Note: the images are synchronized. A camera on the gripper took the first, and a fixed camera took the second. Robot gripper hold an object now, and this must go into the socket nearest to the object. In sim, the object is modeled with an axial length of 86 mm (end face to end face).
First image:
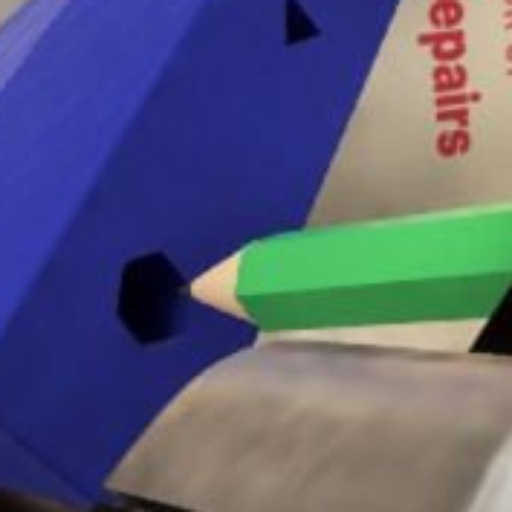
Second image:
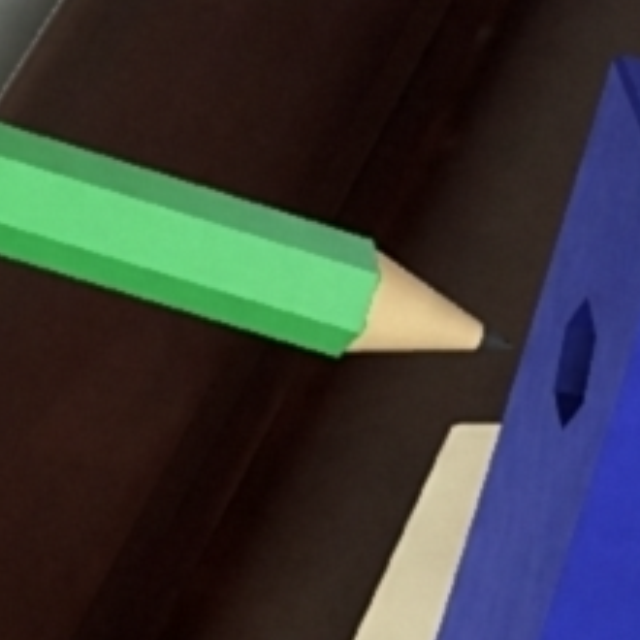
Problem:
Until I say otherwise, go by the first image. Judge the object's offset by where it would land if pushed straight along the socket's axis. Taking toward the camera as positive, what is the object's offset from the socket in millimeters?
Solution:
1.8 mm
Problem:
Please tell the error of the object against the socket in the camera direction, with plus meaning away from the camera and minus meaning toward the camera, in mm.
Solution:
-1.8 mm
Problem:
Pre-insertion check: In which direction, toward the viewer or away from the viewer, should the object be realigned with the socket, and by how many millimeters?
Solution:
Away from the viewer, 1.8 mm
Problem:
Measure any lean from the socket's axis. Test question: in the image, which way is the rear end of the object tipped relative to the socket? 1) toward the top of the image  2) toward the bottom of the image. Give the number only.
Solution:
2
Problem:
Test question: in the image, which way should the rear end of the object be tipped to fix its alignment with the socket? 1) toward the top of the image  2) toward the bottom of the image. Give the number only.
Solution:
1
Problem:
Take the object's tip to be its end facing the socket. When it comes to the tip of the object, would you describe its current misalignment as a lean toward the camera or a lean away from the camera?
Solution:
Away
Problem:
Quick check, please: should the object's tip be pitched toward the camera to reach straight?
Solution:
Yes
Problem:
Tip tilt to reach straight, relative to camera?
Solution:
8° toward the camera.
